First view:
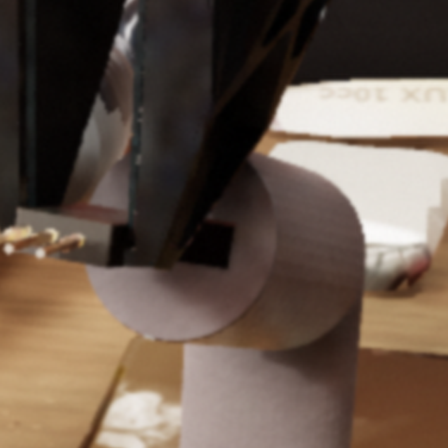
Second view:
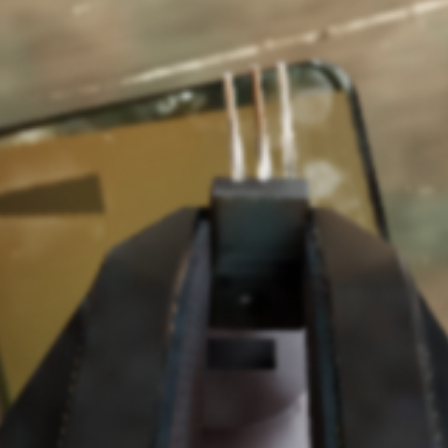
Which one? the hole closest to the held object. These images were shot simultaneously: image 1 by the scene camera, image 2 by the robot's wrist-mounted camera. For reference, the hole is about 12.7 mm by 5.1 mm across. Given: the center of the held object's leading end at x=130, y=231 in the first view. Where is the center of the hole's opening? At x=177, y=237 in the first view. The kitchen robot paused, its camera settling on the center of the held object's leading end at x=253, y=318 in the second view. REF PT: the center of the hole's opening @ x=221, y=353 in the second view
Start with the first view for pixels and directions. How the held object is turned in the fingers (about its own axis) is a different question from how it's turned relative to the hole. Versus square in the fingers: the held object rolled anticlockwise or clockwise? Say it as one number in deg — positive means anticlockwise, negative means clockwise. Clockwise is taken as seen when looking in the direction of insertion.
-1
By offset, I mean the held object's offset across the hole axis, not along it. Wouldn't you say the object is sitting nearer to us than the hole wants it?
No
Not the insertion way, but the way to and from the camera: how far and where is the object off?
3.5 mm too far from the camera
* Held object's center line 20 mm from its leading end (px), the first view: x=56, y=240
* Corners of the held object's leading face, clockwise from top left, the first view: x=84, y=203, x=183, y=220, x=177, y=261, x=78, y=242
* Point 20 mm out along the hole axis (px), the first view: x=109, y=224
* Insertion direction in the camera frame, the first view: [0.45, -0.04, 0.89]
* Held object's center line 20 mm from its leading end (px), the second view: x=254, y=163
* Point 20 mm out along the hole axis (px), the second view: x=222, y=213
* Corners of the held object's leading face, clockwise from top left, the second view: x=203, y=306, x=303, y=308, x=304, y=331, x=200, y=329
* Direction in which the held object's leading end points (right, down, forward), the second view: [-0.01, 0.94, 0.34]
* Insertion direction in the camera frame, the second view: [-0.01, 0.90, 0.44]
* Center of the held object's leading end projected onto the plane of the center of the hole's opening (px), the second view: x=252, y=352
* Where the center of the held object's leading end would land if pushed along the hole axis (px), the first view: x=147, y=235
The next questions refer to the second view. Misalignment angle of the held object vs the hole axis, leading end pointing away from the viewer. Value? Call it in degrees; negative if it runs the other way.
-6
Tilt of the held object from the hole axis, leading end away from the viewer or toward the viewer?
Toward
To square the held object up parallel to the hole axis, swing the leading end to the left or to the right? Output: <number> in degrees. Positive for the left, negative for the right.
1
